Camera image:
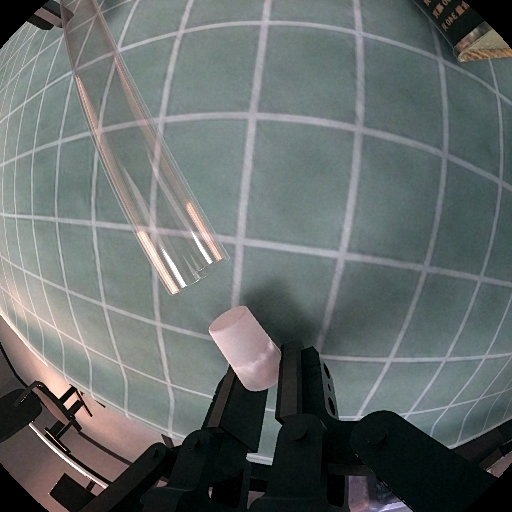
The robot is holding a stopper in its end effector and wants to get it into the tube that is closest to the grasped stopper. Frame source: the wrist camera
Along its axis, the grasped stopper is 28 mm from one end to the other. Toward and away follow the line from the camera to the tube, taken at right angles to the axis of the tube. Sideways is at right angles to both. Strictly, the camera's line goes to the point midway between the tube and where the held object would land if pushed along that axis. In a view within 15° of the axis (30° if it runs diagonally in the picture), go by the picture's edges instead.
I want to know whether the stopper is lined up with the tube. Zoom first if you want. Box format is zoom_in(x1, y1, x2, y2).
zoom_in(120, 220, 280, 380)
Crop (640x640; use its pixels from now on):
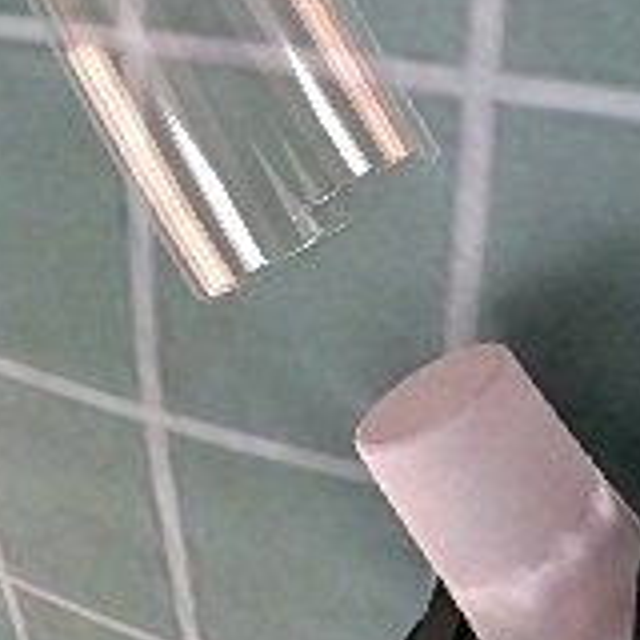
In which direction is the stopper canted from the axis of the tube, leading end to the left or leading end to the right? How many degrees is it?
0°
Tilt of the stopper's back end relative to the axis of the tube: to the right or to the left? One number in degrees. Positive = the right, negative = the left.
0
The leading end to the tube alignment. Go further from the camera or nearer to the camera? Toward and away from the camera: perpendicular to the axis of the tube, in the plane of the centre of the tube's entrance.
nearer
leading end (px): (428, 392)
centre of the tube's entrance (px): (319, 224)
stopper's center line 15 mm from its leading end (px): (515, 518)
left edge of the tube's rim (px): (209, 293)
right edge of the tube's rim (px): (428, 157)
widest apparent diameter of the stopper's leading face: 182 px
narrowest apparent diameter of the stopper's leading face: 57 px
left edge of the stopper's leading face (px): (351, 441)
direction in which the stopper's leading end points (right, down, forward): [-0.50, -0.86, -0.15]
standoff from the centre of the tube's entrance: 19 mm
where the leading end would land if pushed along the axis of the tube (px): (311, 209)
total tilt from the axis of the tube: 1°
